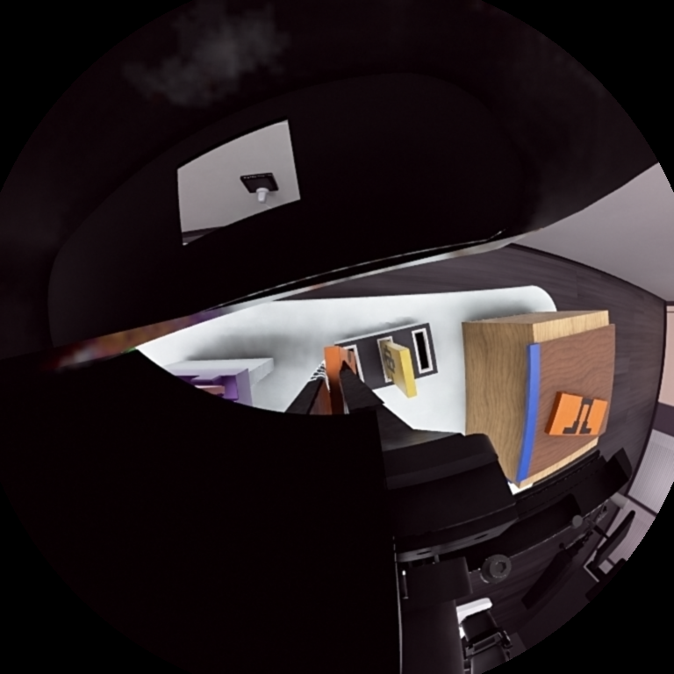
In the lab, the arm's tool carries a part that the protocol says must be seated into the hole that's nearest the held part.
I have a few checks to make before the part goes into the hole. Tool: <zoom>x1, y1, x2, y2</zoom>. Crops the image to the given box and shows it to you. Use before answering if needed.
<zoom>300, 310, 460, 470</zoom>
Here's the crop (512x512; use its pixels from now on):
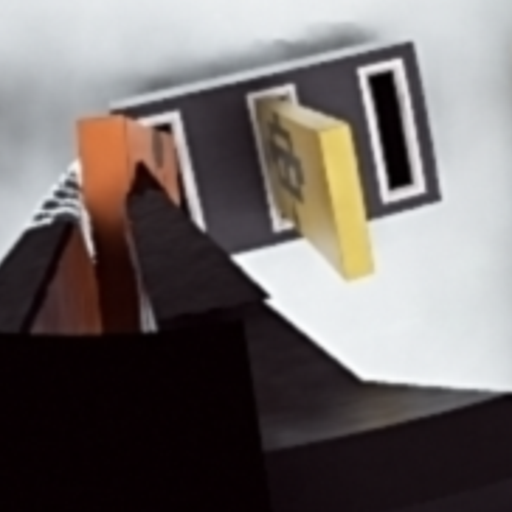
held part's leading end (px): (165, 202)
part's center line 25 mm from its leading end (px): (156, 209)
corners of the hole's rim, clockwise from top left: (138, 126), (174, 117), (201, 243), (166, 251)
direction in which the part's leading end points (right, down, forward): [0.14, 0.09, 0.99]
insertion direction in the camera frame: [0.00, -0.06, 1.00]
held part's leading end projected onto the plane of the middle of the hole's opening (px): (159, 182)

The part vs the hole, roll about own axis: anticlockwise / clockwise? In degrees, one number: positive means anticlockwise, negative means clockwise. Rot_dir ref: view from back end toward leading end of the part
-7

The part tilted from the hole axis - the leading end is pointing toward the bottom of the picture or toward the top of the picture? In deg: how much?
9° down

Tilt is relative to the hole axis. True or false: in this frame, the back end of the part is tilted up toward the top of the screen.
True

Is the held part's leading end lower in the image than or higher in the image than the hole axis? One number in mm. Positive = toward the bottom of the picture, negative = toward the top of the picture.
-1

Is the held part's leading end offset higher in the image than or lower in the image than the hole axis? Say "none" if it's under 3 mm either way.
none
